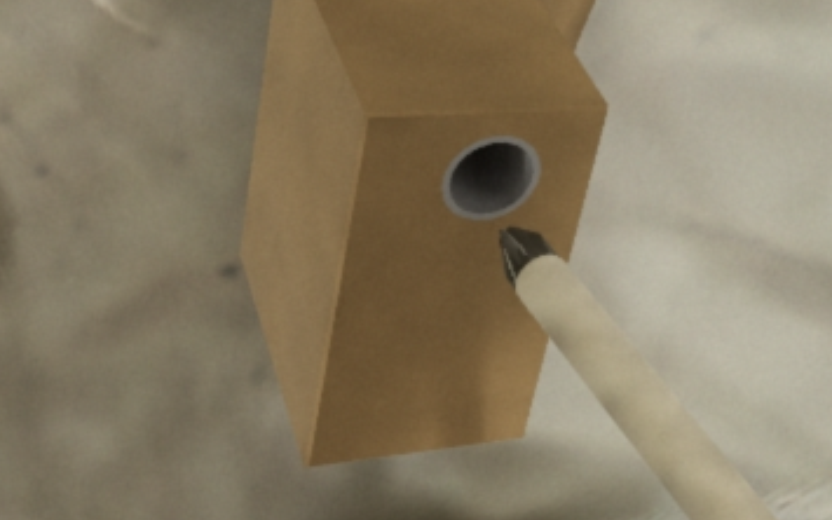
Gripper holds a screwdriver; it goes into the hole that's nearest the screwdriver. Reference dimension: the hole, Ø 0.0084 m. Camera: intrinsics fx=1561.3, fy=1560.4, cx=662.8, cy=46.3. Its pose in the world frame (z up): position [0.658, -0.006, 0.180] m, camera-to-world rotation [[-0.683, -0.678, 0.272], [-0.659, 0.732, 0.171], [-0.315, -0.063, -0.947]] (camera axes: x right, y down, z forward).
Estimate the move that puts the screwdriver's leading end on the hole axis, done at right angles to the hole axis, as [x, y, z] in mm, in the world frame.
[-3.0, 1.4, -4.5]
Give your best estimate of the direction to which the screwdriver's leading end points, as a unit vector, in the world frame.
[0.85, 0.12, -0.50]
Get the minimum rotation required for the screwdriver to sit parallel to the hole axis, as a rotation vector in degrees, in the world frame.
[-4, 3, -6]
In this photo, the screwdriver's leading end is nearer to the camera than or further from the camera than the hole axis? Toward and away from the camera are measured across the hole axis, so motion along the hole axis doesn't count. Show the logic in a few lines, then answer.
Leading end at (505, 233), hole at (491, 178)
Gap along the axis ≈ 13.2 mm
Pushed straight in, it lands at (460, 145)
Its miss has a component of 43.8 px nearer to the camera
Scale that way ≈ 7.98 px/mm
Offset = 43.8 / 7.98 = 5.5 mm
Answer: Nearer
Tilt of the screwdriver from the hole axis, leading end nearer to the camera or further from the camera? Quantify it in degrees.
0°
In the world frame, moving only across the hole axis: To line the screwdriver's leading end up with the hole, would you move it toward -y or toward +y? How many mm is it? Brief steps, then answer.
Move to the right ≈ 1.2 mm, along [-0.25, -0.89, -0.38]
Move further from the camera ≈ 5.5 mm, along [-0.49, 0.46, -0.74]
y: 1.2 × -0.89 + 5.5 × 0.46 = 1.5 mm
Answer: 1.5 mm +y
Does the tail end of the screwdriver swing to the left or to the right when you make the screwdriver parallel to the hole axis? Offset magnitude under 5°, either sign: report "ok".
Left
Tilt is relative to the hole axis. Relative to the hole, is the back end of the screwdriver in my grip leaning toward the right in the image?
Yes
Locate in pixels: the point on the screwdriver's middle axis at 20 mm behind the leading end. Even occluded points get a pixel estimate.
(616, 373)
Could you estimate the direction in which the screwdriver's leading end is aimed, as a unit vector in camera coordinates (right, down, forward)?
[-0.51, -0.46, 0.73]
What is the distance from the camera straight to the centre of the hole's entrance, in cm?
15.1 cm
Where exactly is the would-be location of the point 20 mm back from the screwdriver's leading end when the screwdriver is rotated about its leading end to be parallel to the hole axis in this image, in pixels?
(587, 393)
